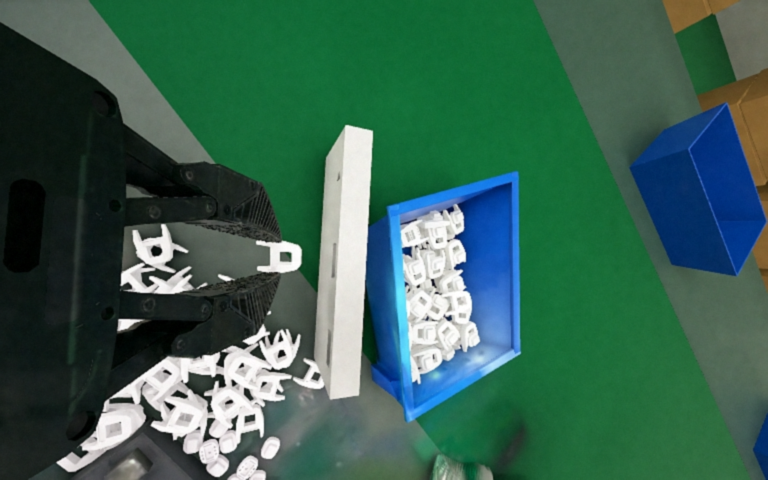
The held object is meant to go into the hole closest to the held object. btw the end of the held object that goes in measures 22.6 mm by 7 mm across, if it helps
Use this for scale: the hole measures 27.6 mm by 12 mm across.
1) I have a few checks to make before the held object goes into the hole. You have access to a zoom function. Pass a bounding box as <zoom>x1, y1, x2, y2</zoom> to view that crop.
<zoom>260, 200, 380, 320</zoom>
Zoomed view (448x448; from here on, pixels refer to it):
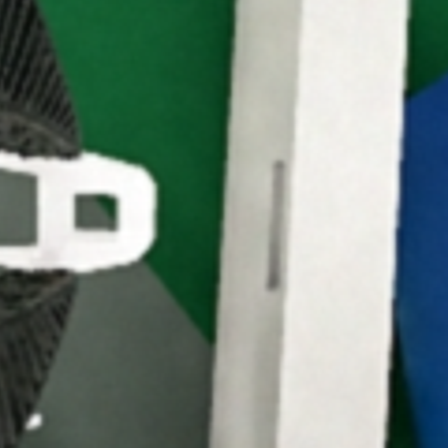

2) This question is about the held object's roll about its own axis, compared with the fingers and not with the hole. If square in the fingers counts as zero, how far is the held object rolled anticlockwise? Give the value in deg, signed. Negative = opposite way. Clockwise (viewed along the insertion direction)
-17

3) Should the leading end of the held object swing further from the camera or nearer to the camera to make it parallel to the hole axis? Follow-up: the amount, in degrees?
Further, 13 degrees

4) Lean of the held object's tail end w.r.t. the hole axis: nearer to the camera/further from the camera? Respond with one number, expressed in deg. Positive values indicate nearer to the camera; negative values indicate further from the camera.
-13

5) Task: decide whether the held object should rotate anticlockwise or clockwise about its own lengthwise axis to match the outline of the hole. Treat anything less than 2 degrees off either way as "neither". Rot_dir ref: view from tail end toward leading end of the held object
Anticlockwise

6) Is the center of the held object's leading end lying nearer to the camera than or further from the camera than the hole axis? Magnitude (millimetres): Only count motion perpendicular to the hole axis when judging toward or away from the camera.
Unclear from this view: probably between 18.0 mm nearer and 2.0 mm nearer. I'd look again from closer, or from another side.

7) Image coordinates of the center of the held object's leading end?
(152, 214)

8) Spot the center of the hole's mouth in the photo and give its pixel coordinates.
(275, 227)

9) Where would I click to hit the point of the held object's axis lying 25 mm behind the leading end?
(15, 209)

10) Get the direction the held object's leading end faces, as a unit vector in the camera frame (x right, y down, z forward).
[0.99, 0.05, 0.15]

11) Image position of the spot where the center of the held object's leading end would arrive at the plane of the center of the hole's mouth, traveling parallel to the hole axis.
(287, 220)

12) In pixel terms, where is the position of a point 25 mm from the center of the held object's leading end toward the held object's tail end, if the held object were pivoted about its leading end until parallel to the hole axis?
(11, 209)

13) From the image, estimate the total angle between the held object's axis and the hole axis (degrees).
13 degrees
